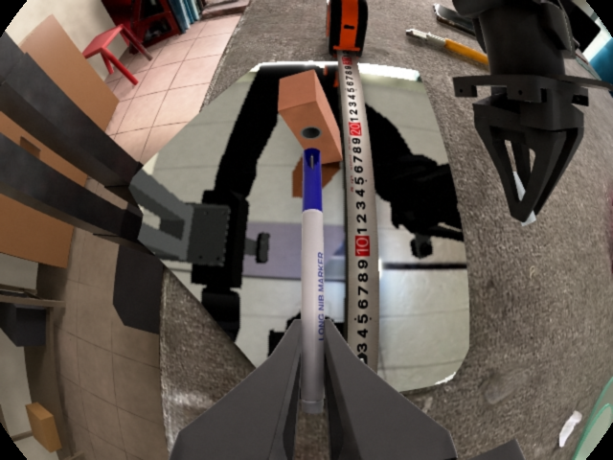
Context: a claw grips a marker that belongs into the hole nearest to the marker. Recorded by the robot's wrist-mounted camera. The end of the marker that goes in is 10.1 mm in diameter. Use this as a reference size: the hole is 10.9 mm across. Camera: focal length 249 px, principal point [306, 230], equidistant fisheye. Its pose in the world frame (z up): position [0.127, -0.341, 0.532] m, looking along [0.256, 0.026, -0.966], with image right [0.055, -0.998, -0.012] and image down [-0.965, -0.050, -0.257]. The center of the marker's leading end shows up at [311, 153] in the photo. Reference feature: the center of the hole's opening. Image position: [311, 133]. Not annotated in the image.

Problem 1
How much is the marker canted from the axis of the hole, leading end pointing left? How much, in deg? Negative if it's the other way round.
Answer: -1
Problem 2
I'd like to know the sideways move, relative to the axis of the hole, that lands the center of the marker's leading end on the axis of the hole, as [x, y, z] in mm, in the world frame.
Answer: [0.0, -0.2, -3.9]
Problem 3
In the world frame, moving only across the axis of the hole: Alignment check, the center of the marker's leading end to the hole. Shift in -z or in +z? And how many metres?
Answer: 0.0039 m -z
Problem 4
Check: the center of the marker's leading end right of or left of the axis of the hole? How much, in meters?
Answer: 0.0001 m left
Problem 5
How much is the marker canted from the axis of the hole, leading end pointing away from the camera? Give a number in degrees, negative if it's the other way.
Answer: 6
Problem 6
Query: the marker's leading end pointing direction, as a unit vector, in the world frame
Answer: [0.99, 0.05, -0.11]
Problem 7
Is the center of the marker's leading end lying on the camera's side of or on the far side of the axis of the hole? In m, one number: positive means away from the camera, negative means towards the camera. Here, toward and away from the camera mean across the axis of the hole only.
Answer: -0.0039
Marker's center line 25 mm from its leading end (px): [312, 190]
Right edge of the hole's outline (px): [319, 132]
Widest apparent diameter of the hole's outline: 18 px
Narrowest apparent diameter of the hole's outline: 10 px
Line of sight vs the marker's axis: 51 deg
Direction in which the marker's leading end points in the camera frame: [0.00, -0.93, 0.36]
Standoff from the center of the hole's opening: 0.0176 m
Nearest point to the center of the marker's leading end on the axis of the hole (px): [312, 156]
